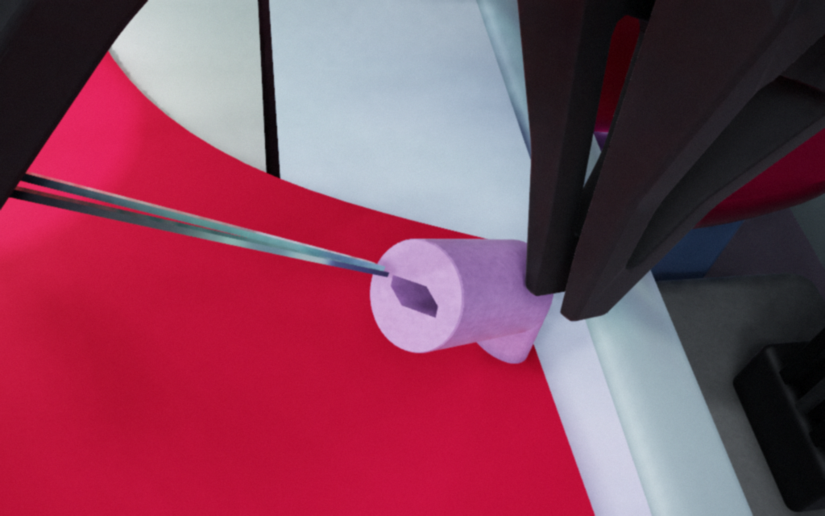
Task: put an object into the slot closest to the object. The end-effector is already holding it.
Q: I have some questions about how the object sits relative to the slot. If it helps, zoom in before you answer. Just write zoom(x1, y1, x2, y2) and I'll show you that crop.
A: zoom(230, 150, 490, 410)
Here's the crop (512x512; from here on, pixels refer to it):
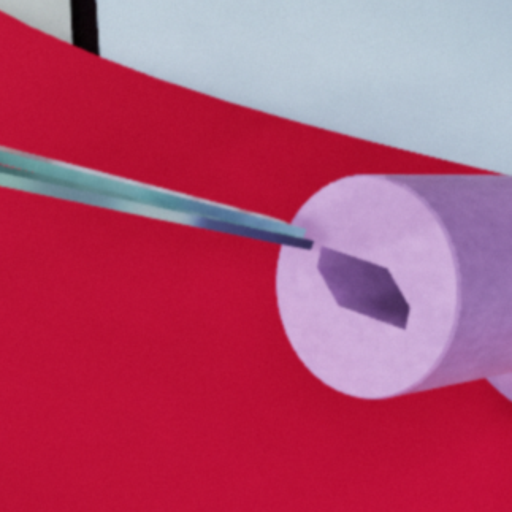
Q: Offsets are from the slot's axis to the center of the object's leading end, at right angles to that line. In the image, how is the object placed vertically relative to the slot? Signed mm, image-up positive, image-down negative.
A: +6 mm
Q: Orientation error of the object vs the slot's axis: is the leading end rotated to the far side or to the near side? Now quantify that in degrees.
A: far side, 3°
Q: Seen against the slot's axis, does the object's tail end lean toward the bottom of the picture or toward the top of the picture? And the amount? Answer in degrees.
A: up, 9°
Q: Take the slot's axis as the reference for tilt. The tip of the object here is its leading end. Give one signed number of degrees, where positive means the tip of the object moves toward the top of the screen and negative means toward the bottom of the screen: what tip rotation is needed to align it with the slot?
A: 9
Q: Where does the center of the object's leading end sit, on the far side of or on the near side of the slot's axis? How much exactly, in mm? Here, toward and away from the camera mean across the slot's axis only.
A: far side, 5 mm
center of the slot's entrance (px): (362, 287)
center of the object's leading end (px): (291, 233)
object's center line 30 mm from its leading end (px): (87, 185)
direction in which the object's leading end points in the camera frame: [0.54, 0.15, 0.83]
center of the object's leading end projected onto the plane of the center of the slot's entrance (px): (317, 232)
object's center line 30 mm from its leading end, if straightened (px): (74, 243)
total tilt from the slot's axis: 10°
